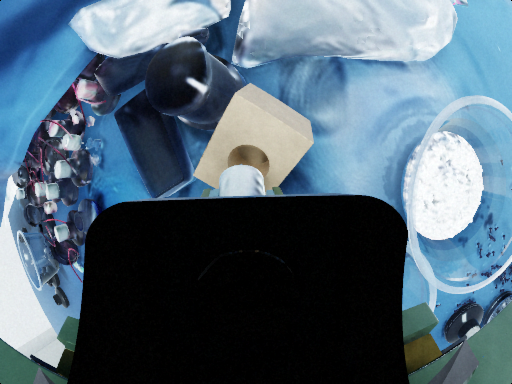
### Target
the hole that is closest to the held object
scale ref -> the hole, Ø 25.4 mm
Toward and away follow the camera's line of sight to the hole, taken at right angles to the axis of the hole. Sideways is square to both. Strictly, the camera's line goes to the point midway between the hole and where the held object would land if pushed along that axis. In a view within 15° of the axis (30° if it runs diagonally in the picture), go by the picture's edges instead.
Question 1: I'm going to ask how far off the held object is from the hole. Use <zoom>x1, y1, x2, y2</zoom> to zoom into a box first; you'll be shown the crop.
<zoom>180, 90, 290, 200</zoom>
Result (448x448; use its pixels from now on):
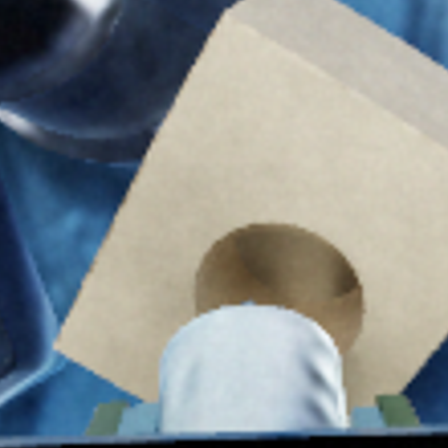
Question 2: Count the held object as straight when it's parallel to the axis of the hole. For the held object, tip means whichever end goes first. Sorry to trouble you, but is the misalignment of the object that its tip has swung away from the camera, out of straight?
No
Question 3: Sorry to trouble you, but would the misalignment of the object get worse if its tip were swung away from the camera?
No
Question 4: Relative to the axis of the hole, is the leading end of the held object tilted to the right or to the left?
Left
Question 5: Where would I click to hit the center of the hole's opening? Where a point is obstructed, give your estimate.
(277, 302)
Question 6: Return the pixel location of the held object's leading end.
(248, 304)
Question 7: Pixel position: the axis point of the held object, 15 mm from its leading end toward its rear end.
(250, 378)
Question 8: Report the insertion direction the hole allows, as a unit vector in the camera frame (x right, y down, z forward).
[0.17, -0.58, 0.80]
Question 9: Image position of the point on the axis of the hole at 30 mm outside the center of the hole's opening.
(226, 424)
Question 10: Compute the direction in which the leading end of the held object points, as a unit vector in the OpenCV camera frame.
[-0.07, -0.74, 0.67]
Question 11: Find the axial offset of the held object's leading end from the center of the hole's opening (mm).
2 mm
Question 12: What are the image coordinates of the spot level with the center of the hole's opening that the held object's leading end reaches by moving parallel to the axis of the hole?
(250, 299)
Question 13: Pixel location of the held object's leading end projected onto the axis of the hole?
(275, 307)
